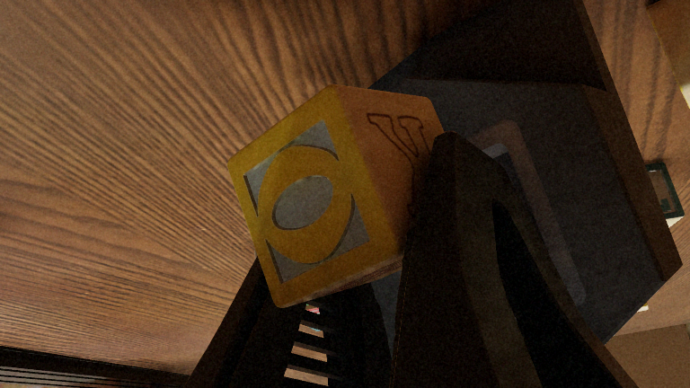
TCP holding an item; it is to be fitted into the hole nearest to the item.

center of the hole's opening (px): [465, 237]
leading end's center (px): [399, 192]
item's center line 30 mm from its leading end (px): [303, 201]
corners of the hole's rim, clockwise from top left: [384, 195], [503, 140], [563, 289], [430, 326]
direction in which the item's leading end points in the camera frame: [0.62, -0.06, 0.79]

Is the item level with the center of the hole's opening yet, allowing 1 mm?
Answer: no
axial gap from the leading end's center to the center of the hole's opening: 26.6 mm
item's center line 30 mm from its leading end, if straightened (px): [304, 201]
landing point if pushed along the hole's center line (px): [457, 186]

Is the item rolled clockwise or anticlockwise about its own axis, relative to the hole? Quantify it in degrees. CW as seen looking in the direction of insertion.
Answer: anticlockwise, 3°

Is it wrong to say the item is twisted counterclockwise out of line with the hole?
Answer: No

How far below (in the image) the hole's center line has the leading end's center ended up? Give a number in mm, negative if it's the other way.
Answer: -12.8

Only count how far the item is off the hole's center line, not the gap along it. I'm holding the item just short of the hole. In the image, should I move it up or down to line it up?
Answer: down

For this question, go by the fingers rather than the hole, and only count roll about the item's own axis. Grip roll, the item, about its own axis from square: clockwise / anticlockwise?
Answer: anticlockwise
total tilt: 1°
